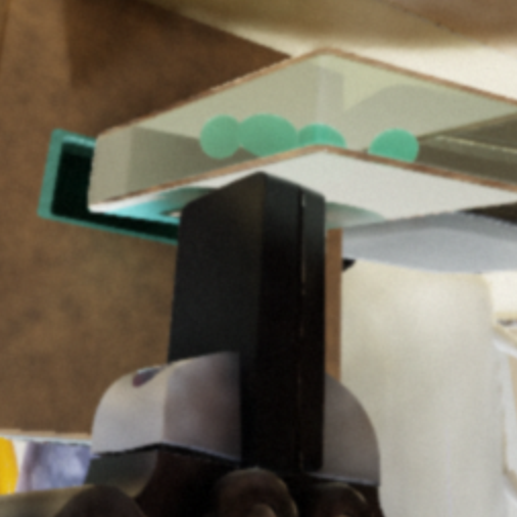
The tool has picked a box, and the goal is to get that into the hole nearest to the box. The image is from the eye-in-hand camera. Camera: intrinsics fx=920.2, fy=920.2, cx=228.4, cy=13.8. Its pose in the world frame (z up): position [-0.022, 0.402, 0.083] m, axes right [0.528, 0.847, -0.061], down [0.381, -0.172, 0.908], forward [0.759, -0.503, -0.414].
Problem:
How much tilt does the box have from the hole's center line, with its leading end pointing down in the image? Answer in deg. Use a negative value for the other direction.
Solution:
0
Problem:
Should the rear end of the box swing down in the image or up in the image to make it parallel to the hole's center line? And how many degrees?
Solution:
0°
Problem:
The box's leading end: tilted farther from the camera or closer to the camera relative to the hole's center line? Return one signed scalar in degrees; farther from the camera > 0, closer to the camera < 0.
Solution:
6
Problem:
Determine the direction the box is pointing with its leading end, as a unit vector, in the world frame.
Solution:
[0.42, -0.90, -0.04]
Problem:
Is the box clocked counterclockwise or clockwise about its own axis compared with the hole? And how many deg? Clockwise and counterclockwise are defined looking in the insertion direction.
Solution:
2° counterclockwise
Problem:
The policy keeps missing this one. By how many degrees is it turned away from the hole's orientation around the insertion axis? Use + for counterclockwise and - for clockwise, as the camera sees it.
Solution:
2°
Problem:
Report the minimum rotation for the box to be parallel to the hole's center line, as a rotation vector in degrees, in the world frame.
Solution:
[-2, -1, -5]
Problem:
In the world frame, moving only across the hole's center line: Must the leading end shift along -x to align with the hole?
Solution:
yes
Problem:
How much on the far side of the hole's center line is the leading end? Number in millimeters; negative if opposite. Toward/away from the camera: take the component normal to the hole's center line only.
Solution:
5
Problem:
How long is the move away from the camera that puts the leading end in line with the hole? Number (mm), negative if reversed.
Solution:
-5
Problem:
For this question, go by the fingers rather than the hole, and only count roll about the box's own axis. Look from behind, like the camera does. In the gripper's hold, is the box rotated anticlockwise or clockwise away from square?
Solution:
It's rotated anticlockwise by 8 degrees.
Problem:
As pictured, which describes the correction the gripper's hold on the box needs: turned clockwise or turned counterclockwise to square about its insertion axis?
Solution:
It needs to be turned clockwise.
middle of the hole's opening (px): (154, 196)
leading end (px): (188, 187)
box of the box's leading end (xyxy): [84, 132, 278, 238]
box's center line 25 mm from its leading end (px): (259, 169)
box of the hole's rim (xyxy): [49, 134, 242, 253]
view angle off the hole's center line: 35°
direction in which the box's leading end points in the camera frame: [-0.54, 0.28, 0.79]
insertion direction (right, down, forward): [-0.62, 0.29, 0.73]
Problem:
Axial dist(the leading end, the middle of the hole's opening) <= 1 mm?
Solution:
no
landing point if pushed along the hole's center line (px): (172, 191)
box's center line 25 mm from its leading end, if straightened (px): (270, 166)
